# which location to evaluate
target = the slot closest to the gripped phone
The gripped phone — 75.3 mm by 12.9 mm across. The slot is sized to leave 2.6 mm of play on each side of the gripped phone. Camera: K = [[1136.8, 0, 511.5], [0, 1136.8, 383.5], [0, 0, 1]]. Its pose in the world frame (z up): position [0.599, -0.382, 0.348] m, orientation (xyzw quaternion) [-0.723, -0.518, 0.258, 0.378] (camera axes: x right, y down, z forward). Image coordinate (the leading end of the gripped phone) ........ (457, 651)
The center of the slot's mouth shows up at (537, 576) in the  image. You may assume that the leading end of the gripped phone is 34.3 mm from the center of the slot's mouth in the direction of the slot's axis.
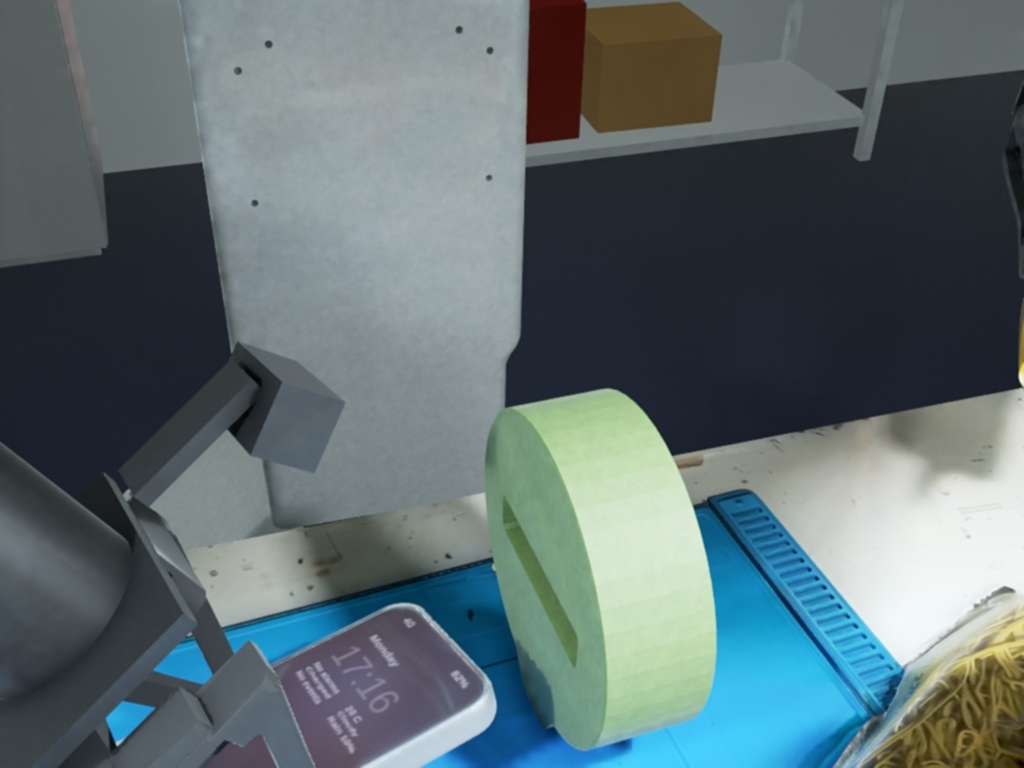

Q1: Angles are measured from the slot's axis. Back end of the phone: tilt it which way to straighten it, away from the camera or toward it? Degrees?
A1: Away from the camera, 5°
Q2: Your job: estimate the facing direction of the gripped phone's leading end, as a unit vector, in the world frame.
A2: [-0.22, 0.97, 0.09]
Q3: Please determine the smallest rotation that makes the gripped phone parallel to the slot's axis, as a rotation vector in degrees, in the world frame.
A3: [-5, 0, -13]
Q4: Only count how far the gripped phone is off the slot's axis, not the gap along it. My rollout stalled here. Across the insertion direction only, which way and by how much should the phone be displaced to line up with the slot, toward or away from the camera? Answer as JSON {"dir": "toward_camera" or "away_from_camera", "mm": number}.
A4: {"dir": "toward_camera", "mm": 9.8}
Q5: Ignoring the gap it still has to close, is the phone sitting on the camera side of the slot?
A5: No
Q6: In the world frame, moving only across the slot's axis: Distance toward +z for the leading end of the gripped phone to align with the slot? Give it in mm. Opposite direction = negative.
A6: 20.3
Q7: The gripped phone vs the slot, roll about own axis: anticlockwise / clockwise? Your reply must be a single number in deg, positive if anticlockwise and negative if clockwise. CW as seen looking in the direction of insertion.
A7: 13
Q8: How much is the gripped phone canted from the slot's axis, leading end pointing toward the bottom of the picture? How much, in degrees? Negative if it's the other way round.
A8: -13
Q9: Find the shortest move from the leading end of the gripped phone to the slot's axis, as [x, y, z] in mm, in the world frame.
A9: [-8.2, 0.0, 20.3]
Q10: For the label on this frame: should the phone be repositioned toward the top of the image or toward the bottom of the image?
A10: Top
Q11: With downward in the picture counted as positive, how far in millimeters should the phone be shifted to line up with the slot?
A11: -19.6 mm
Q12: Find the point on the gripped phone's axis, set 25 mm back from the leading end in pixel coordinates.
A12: (398, 682)
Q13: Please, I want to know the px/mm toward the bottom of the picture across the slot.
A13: 2.7
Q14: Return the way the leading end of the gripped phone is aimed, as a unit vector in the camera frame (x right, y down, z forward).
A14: [0.85, -0.37, 0.39]
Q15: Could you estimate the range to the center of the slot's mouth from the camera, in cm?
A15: 43.7 cm
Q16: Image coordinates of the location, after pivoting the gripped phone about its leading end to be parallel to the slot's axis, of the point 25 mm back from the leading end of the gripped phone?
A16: (392, 667)
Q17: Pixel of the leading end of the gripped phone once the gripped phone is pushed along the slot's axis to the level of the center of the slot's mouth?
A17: (543, 629)
